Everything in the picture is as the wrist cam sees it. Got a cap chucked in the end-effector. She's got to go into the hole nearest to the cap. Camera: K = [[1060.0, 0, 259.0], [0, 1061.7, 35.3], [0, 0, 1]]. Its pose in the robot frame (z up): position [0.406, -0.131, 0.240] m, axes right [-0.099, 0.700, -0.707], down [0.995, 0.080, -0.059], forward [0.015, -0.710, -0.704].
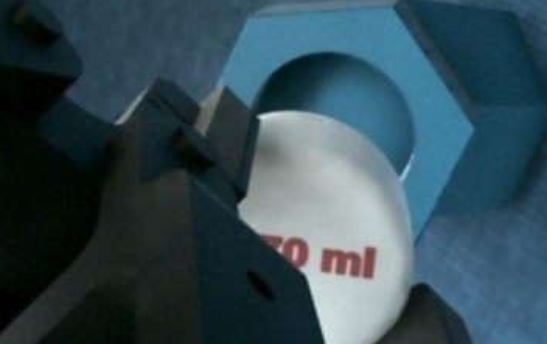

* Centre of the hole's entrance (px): x=330, y=135
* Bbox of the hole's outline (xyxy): [247, 51, 414, 217]

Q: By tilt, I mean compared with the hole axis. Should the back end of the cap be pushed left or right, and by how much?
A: Left, 5°
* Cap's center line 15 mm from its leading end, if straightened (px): x=281, y=246

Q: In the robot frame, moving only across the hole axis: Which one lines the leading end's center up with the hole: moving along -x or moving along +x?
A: +x

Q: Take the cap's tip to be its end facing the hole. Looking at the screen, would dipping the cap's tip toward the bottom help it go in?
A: Yes

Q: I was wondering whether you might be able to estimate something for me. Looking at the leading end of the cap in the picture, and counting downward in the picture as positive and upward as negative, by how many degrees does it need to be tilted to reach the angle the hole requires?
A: +7°
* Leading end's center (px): x=297, y=215

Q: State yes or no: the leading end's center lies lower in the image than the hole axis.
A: No
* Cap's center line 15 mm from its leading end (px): x=291, y=259

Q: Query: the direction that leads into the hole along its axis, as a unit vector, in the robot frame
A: [-0.11, -0.58, -0.81]

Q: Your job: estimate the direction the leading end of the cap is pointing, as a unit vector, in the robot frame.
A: [-0.22, -0.64, -0.73]
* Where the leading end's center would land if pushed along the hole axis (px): x=344, y=128

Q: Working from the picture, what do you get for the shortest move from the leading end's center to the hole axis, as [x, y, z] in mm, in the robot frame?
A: [1.7, -2.4, 1.5]

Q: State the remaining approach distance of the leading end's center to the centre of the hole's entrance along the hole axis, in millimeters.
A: Can't tell exactly when looking along the axis: about 57 to 80 mm. A side view would settle it.
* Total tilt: 9°
